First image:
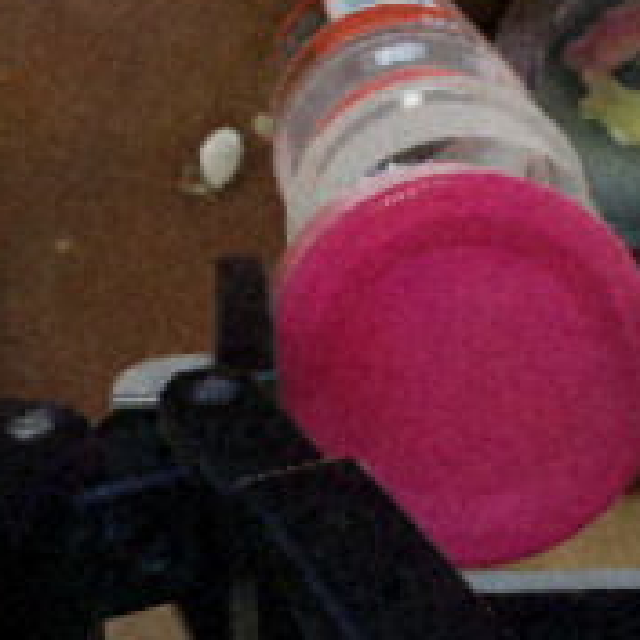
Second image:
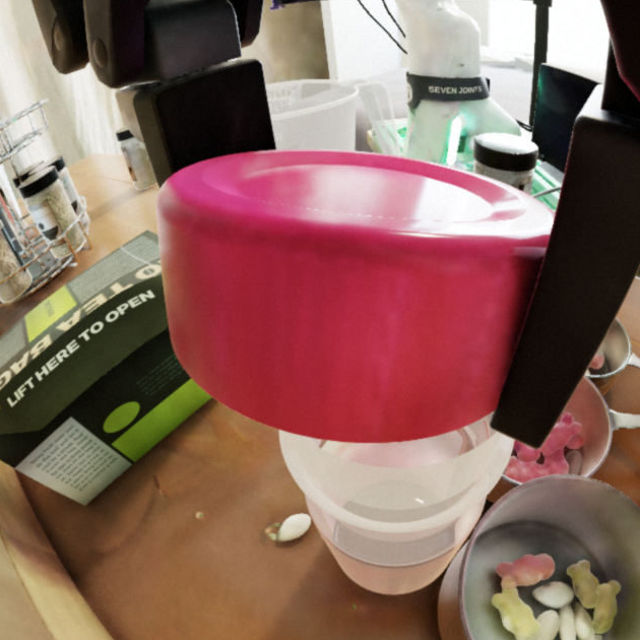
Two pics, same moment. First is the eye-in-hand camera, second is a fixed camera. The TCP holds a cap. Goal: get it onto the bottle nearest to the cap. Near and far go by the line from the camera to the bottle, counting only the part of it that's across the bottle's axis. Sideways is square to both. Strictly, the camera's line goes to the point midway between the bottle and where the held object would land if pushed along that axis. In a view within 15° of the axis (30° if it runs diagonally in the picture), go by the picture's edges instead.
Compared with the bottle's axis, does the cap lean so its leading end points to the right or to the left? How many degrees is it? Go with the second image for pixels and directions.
left, 10°
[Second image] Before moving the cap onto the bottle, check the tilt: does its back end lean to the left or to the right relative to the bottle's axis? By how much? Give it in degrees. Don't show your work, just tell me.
right, 10°
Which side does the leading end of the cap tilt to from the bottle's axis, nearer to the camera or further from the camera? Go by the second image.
nearer
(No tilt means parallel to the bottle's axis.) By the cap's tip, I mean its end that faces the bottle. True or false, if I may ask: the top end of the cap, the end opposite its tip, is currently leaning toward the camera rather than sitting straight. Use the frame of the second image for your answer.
False
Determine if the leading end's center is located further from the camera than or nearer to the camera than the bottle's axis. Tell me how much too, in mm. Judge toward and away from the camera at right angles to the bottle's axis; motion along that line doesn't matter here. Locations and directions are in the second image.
nearer, 1.9 mm
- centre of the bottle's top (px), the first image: (440, 232)
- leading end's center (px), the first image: (441, 344)
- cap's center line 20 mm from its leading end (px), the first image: (469, 375)
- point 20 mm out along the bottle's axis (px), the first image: (462, 282)
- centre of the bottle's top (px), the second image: (397, 405)
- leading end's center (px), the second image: (352, 308)
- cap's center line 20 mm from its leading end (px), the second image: (365, 173)
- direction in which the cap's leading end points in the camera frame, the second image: [-0.08, 0.84, 0.53]
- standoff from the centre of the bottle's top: 29.5 mm
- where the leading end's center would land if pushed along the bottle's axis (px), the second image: (364, 415)
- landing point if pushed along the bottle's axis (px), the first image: (412, 263)
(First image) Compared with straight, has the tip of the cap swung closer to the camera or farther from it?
farther
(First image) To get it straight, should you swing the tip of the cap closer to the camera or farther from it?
closer
